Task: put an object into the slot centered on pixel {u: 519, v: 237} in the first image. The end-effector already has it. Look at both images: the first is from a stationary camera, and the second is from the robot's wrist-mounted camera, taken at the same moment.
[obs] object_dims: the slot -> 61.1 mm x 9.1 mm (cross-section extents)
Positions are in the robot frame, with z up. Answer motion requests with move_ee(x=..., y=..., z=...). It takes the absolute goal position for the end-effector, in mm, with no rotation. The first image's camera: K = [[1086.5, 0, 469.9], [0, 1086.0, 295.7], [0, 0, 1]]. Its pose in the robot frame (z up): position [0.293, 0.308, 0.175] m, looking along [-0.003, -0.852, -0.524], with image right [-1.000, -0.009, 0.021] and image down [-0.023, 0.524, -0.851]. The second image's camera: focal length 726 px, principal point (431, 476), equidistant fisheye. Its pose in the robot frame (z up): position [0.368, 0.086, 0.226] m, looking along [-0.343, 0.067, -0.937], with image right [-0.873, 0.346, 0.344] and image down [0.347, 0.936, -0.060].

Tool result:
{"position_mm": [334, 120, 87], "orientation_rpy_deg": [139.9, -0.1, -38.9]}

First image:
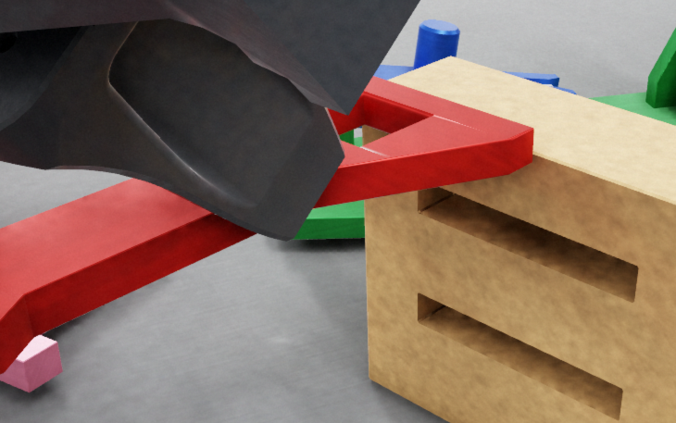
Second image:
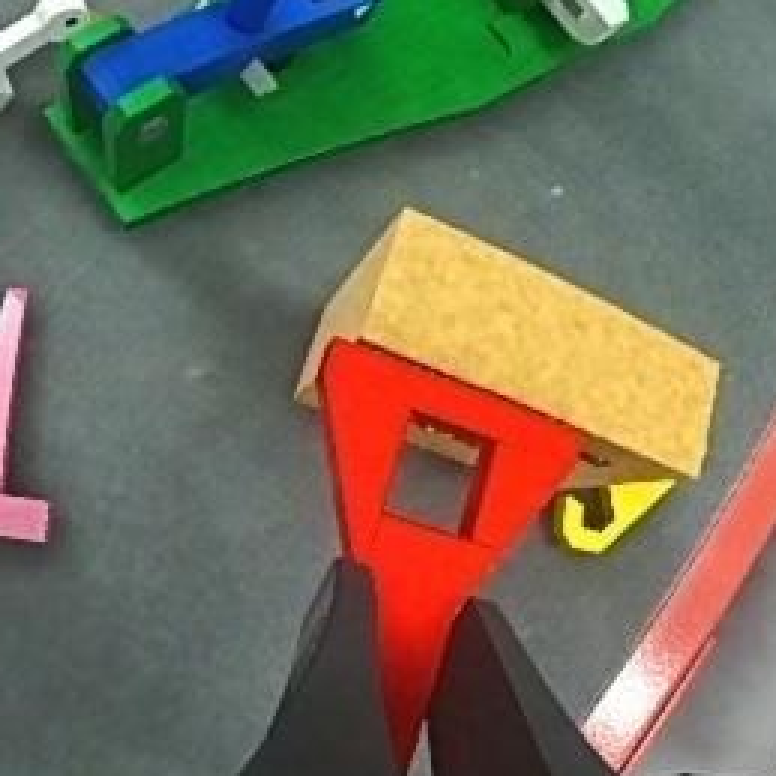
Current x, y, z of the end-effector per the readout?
[334, 120, 87]
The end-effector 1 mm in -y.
move_ee(x=334, y=119, z=87)
